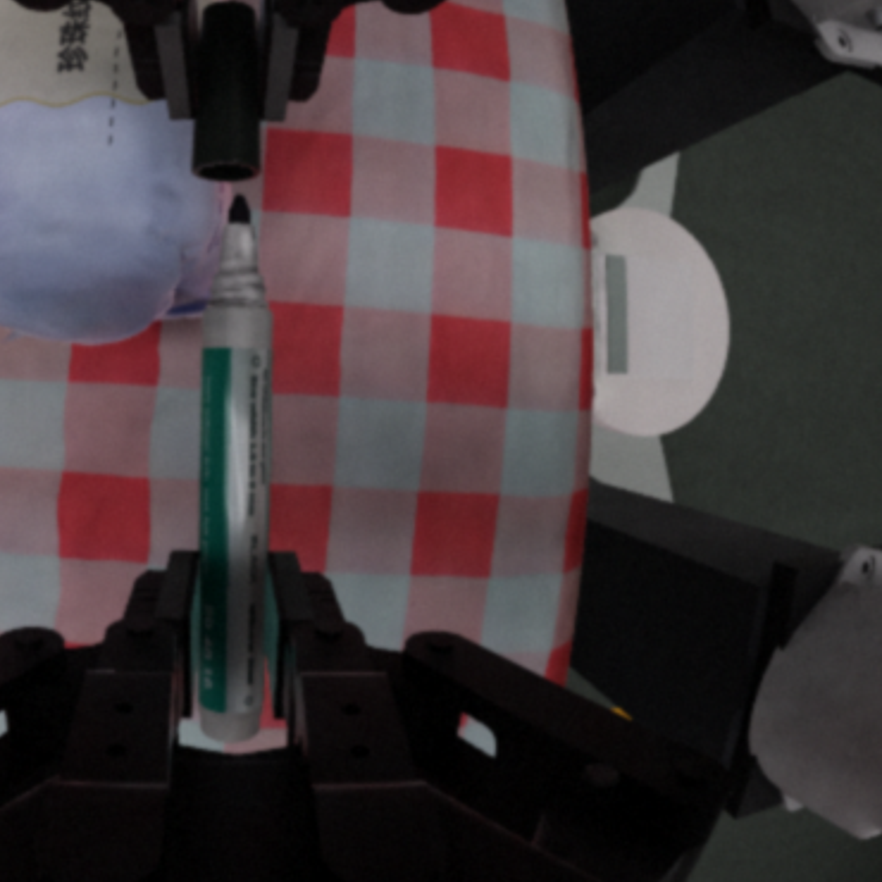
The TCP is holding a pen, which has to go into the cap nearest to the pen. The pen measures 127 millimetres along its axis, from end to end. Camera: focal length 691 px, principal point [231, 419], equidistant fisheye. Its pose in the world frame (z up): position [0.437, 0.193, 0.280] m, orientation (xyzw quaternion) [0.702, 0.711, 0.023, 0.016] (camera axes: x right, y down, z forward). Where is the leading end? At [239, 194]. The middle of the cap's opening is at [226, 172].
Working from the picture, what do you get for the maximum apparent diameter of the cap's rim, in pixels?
55
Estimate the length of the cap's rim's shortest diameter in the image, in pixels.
16
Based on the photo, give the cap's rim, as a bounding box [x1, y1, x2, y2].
[198, 164, 253, 180]
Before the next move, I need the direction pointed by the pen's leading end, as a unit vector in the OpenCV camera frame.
[0.02, -1.00, -0.05]
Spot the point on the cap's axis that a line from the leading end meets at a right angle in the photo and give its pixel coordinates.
[225, 197]
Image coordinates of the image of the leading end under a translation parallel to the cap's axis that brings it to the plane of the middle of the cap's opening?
[239, 169]
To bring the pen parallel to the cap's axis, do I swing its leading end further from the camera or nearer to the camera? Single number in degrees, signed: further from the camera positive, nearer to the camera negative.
-1
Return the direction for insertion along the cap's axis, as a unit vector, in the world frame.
[-1.00, 0.00, 0.00]
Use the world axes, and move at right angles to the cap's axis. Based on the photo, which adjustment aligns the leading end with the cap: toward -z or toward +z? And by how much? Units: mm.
2.9 mm -z
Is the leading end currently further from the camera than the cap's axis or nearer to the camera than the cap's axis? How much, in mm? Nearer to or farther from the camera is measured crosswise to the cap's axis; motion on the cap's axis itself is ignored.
2.8 mm nearer
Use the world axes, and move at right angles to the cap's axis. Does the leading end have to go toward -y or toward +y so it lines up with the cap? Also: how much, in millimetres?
3.1 mm -y
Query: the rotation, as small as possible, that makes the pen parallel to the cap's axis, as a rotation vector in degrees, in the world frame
[0, 1, 0]
